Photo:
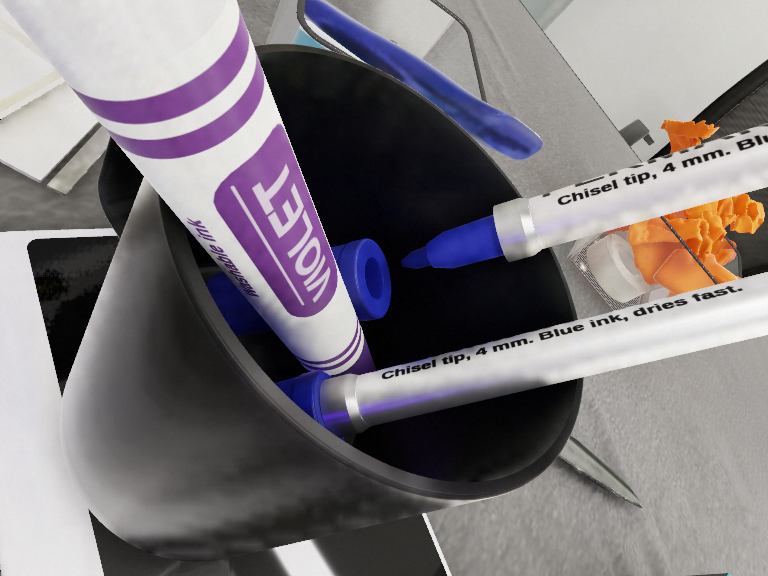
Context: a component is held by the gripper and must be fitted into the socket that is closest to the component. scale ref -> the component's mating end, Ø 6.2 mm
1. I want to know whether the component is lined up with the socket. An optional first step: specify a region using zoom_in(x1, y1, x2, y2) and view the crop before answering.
zoom_in(330, 150, 540, 360)
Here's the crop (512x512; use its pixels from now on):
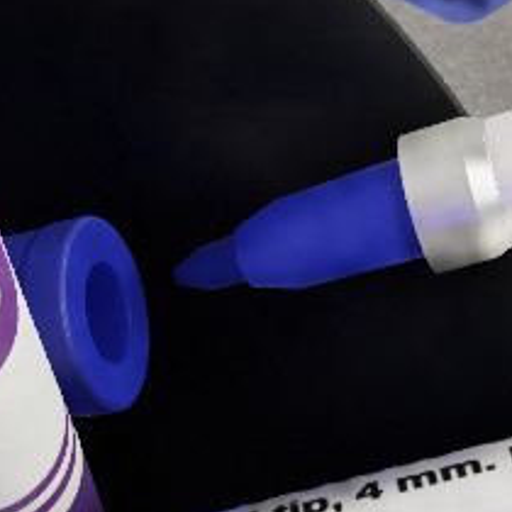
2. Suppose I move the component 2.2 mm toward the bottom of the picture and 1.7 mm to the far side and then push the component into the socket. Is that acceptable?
No. Swing the component's rear end 5.7 degrees toward the bottom of the picture, pivoting on its leading end. Then make that move, and push it straight in.
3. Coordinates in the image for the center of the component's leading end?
(175, 277)
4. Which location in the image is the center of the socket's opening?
(109, 313)
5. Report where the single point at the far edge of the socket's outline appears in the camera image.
(128, 309)
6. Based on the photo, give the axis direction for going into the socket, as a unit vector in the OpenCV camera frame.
[-0.90, 0.15, 0.40]
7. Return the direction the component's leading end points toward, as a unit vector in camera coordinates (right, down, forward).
[-0.89, 0.24, 0.39]
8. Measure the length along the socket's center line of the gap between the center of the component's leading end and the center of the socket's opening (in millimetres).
8.1
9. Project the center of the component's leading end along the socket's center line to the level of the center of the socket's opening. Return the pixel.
(97, 291)
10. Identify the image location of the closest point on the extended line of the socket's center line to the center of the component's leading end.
(186, 300)
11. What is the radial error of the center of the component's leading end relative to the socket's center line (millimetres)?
2.8
